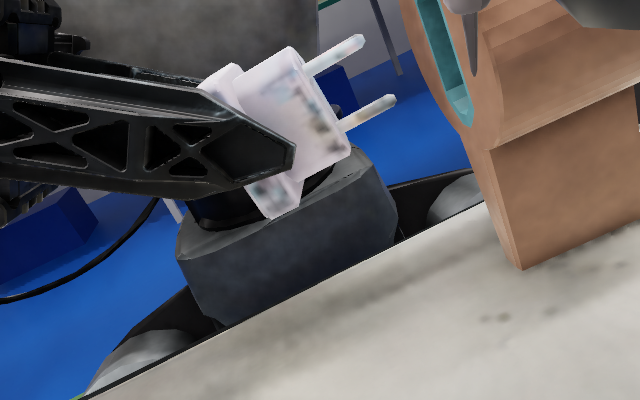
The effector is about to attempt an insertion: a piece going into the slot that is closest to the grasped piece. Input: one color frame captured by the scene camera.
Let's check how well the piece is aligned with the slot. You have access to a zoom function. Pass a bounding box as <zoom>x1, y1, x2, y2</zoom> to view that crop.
<zoom>190, 0, 540, 350</zoom>
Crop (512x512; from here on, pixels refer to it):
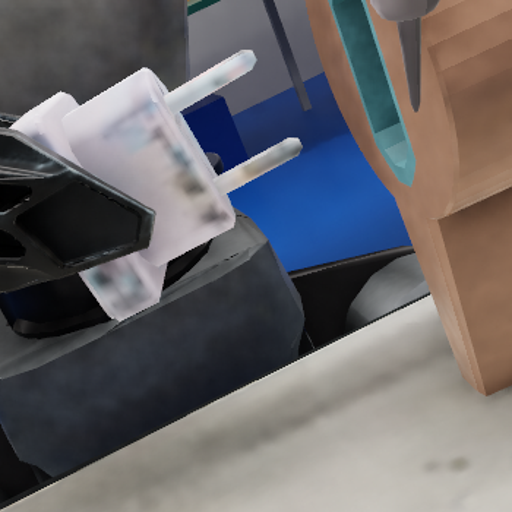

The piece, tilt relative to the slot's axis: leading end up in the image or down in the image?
up

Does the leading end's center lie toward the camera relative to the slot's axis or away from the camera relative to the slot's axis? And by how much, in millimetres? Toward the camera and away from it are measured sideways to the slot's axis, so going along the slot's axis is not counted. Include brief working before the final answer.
Leading end at (278, 100), slot at (369, 74)
Gap along the axis ≈ 15.1 mm
Pushed straight in, it lands at (350, 66)
Its miss has a component of 14.5 px away from the camera
Scale that way ≈ 1.66 px/mm
Offset = 14.5 / 1.66 = 8.7 mm
=> away, 8.7 mm

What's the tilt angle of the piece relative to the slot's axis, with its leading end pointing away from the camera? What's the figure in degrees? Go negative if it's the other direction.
-14
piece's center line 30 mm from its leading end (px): (144, 175)
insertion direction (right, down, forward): [0.91, -0.42, -0.03]
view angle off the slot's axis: 73°
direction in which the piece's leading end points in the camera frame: [0.86, -0.43, -0.27]
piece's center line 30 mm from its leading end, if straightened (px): (134, 166)
